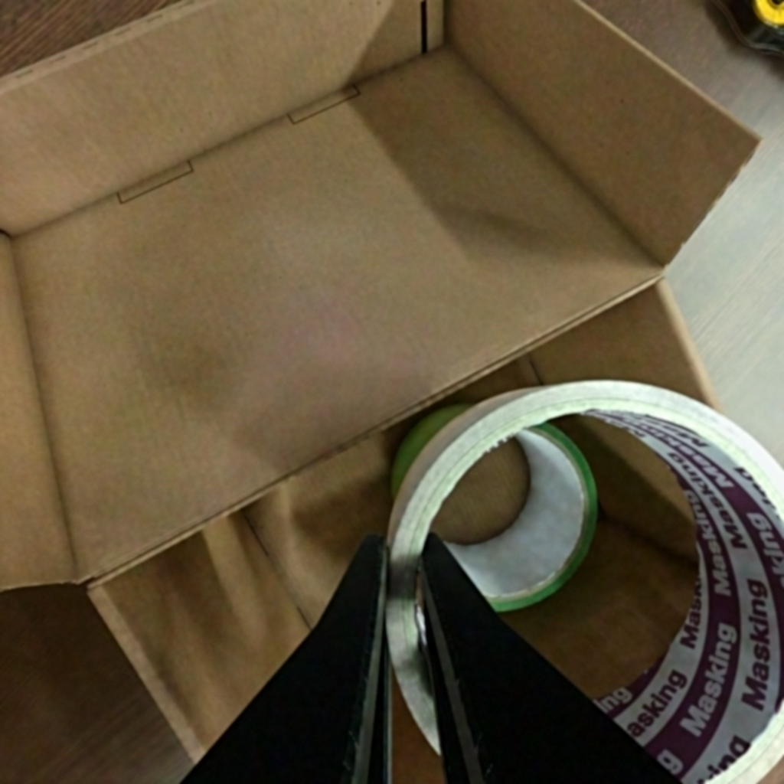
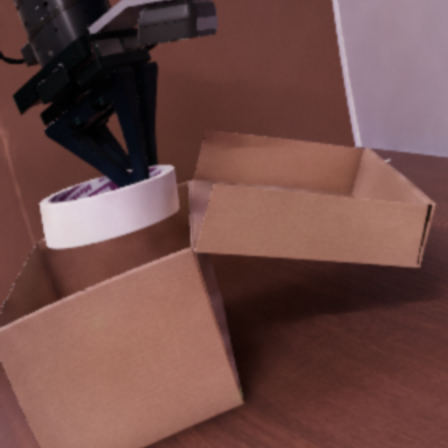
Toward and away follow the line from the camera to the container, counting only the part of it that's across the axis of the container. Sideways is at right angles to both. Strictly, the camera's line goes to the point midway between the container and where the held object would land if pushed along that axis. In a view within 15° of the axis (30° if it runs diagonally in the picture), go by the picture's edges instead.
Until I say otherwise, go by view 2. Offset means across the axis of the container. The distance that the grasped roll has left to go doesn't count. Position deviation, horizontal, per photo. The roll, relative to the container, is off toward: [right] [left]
Right
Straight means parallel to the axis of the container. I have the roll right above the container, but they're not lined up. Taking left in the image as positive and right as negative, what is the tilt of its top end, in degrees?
-7°
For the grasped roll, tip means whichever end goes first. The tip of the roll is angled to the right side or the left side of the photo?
It is angled to the left side.
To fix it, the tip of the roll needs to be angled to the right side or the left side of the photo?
It needs to be angled to the right side.
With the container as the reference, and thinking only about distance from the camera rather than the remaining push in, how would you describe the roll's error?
Closer to the camera than the target
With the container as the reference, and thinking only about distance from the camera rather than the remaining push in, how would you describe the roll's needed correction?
Further from the camera
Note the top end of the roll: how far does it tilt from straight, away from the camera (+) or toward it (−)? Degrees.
2°
